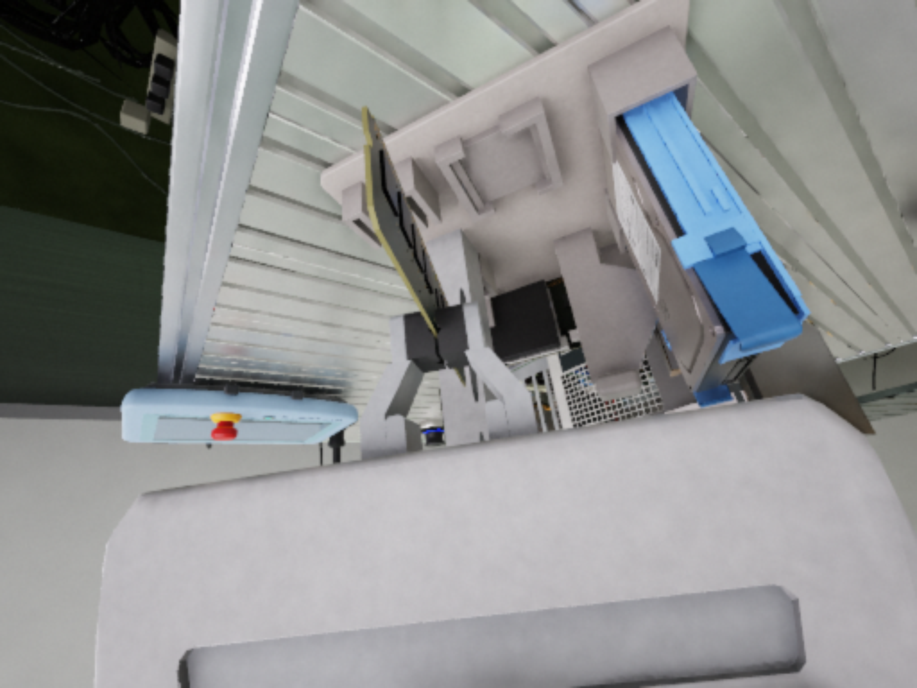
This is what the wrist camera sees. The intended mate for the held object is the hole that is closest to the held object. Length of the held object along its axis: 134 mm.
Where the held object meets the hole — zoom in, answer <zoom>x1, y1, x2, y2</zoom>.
<zoom>250, 180, 550, 480</zoom>
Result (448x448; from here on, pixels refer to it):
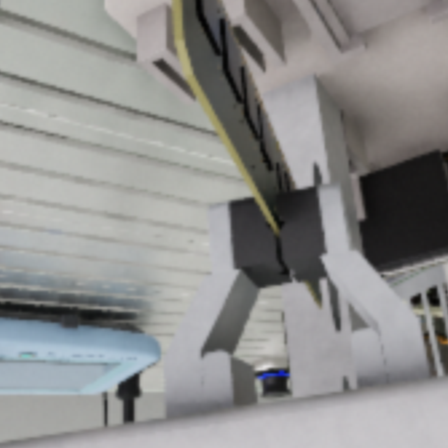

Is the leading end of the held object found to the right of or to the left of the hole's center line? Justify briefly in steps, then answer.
Leading end at (316, 267), hole at (333, 295)
Gap along the axis ≈ 48.3 mm
Pushed straight in, it lands at (363, 300)
Its miss has a component of 29.9 px to the right
Scale that way ≈ 2.23 px/mm
Offset = 29.9 / 2.23 = 13.4 mm
Answer: right

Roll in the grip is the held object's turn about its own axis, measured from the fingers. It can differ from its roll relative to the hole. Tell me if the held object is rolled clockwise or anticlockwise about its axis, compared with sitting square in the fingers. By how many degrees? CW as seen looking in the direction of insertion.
0 degrees

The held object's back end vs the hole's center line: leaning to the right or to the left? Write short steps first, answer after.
Leading end at (316, 267)
50 mm back along its center line: (290, 211)
If it were straight, that would be at (241, 215)
The difference has a component of 46.1 px to the right
At about 3.33 px/mm, that's 46.1 / 3.33 = 13.8 mm
Its back end leans asin(13.8 / 50) = 16° that way, so its leading end points to the left
Answer: right

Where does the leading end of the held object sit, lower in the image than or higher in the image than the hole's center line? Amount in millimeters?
lower, 3.9 mm

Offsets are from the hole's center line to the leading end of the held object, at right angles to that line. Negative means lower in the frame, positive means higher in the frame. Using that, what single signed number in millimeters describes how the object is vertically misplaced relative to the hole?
-3.9 mm
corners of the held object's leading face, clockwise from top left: (309, 231), (312, 230), (323, 306), (319, 306)
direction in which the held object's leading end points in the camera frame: [0.15, 0.34, 0.93]
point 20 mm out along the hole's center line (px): (314, 283)
